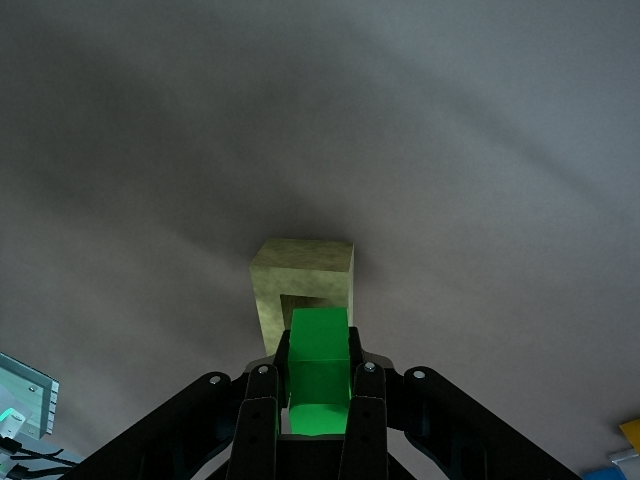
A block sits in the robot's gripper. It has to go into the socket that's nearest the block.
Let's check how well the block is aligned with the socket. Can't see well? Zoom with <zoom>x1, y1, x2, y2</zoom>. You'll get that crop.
<zoom>170, 200, 440, 470</zoom>
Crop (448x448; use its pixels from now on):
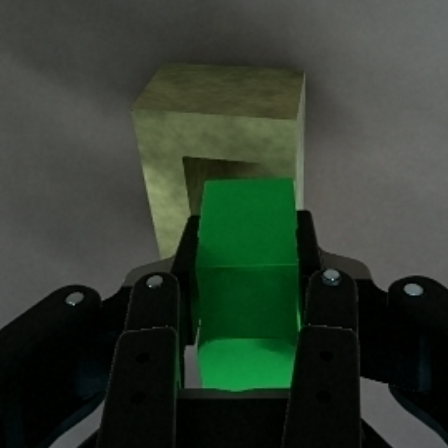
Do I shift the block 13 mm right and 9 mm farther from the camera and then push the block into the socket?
No. That move goes the wrong way. Swing the block's tail end 10° left and 3° farther from the camera, pivoting on its leading end. Move the block 13 mm left and 9 mm farther from the camera. Then slide it straight in.
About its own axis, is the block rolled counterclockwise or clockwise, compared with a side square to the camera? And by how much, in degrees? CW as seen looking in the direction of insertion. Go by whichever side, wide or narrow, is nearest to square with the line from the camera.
counterclockwise, 3°
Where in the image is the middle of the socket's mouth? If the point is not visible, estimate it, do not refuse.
(226, 217)
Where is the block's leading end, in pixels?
(253, 240)
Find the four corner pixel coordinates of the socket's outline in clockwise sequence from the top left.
(181, 156), (260, 163), (265, 271), (197, 262)
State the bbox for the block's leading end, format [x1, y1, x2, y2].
[204, 176, 294, 294]
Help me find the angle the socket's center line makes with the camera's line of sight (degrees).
49°
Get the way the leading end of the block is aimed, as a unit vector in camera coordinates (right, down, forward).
[0.01, -0.47, 0.88]
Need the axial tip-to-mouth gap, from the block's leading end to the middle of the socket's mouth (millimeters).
16 mm
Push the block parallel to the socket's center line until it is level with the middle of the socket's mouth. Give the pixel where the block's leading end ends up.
(259, 210)
